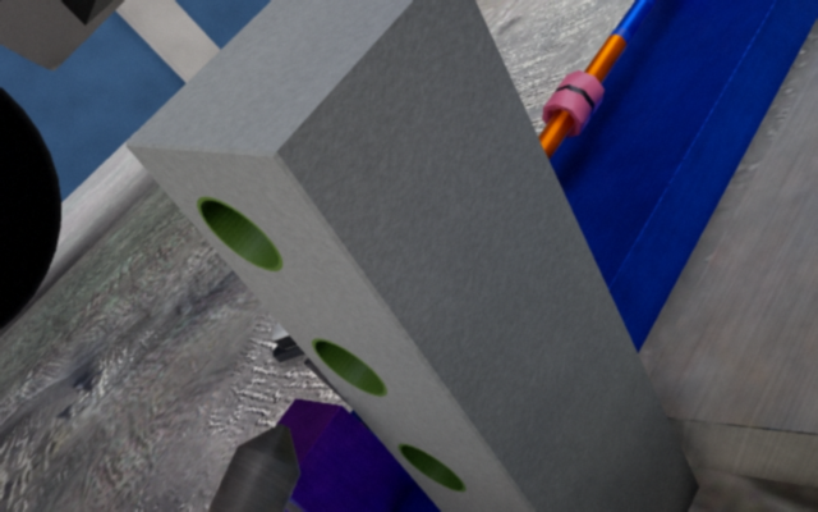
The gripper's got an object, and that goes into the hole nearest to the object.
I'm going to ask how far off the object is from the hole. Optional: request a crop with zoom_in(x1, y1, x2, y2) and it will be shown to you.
zoom_in(190, 282, 420, 512)
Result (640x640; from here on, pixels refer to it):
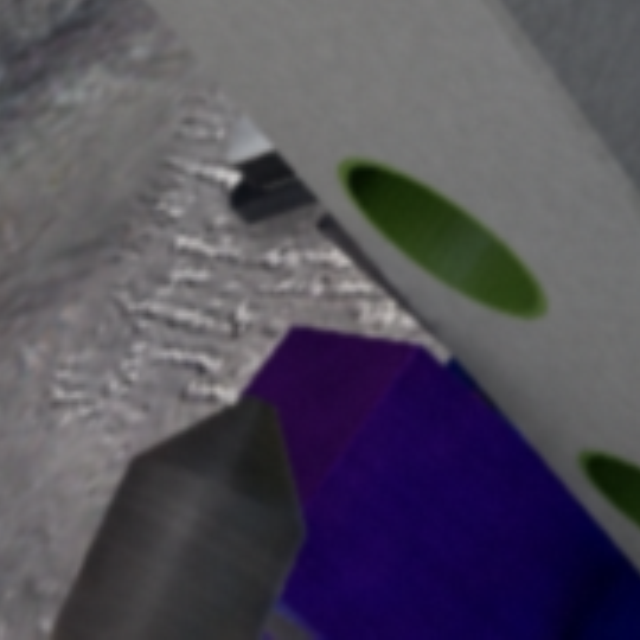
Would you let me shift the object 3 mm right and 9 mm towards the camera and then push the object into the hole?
No. Tilt the object's rear end 13 deg left, pivoting on its leading end. Then make that move, and slide it straight in.
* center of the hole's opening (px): (441, 239)
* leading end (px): (261, 401)
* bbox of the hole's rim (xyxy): [346, 165, 537, 312]
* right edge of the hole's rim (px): (535, 308)
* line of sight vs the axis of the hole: 74 deg
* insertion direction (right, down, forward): [0.54, -0.73, 0.42]
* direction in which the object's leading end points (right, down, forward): [0.36, -0.85, 0.39]
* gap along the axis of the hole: 13 mm
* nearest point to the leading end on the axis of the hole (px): (318, 408)
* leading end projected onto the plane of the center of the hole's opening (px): (379, 242)
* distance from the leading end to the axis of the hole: 10 mm
